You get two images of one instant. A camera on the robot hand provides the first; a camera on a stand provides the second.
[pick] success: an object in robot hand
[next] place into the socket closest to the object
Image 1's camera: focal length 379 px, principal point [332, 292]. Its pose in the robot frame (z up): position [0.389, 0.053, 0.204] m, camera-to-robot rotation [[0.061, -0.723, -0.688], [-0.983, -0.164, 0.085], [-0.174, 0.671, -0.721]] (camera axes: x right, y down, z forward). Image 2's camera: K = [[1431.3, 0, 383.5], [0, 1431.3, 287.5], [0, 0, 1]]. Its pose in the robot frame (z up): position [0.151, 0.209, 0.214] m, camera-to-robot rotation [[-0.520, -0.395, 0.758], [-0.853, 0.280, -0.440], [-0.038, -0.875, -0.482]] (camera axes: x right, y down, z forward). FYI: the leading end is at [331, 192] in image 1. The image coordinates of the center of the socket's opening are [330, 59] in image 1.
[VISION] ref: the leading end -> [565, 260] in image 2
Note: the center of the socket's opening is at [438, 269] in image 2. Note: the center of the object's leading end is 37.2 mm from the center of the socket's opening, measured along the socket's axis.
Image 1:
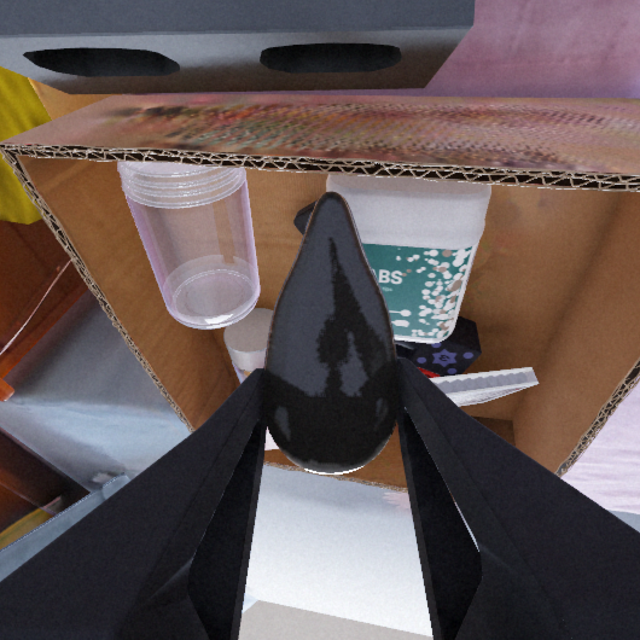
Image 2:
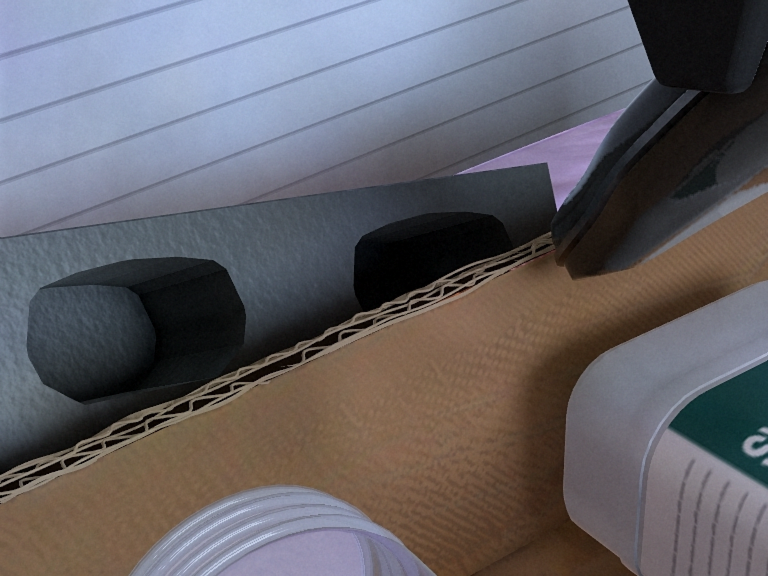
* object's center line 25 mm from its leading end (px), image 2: [651, 192]
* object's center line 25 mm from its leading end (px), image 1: [331, 269]
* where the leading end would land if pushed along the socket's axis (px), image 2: [441, 288]
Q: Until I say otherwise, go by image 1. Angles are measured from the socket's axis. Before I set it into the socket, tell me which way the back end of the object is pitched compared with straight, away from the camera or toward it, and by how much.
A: Toward the camera by 19°
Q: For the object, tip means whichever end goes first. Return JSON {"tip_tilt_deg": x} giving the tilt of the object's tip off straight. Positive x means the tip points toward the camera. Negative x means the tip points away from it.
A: {"tip_tilt_deg": -19}
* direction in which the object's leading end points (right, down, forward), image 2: [-0.46, 0.43, 0.78]
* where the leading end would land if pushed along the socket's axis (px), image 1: [329, 63]
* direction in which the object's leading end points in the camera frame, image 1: [0.00, -1.00, 0.09]
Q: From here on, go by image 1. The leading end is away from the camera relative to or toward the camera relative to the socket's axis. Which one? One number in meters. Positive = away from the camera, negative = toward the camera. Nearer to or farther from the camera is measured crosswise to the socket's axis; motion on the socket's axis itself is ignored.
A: +0.0036
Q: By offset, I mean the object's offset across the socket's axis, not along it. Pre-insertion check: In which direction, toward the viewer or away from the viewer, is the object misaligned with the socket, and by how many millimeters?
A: Away from the viewer, 3.6 mm
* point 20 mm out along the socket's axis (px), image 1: [331, 133]
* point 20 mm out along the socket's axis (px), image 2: [502, 254]
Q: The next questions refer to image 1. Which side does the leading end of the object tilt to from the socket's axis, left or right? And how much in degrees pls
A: 1 deg right
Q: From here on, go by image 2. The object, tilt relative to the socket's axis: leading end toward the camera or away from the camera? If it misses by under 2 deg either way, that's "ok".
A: ok
